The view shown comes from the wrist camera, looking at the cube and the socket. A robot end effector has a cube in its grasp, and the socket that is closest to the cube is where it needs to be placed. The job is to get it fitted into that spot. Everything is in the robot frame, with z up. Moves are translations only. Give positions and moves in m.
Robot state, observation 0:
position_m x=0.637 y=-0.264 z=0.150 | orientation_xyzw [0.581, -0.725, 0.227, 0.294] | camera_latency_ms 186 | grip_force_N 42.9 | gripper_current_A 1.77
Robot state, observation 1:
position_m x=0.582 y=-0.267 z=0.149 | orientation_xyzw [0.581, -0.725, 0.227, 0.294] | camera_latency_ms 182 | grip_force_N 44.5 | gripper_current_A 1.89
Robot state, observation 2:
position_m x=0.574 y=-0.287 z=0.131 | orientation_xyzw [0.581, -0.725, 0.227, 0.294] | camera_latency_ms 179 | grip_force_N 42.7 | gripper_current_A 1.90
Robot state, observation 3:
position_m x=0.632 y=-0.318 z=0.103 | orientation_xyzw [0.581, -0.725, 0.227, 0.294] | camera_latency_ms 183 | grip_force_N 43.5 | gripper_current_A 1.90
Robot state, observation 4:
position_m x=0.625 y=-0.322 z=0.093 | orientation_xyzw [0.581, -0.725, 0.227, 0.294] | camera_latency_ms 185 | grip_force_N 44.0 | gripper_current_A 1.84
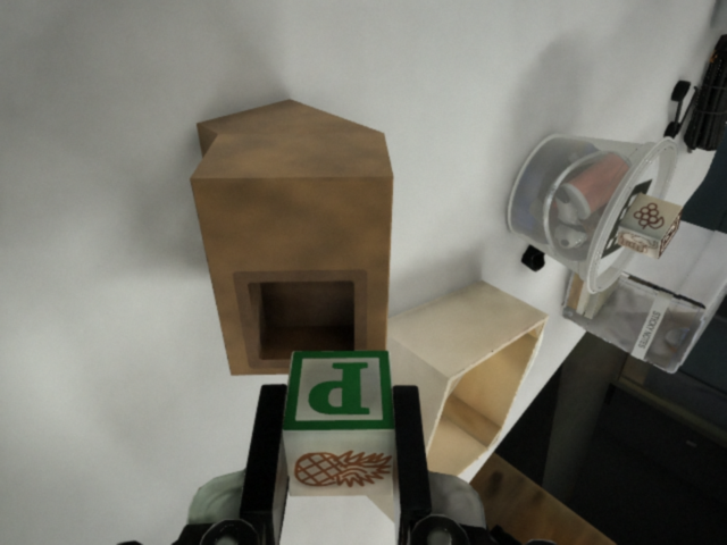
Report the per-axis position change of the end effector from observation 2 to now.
x=0.051 y=-0.035 z=-0.038

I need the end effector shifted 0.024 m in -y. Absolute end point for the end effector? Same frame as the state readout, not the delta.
x=0.625 y=-0.346 z=0.093

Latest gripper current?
1.84 A
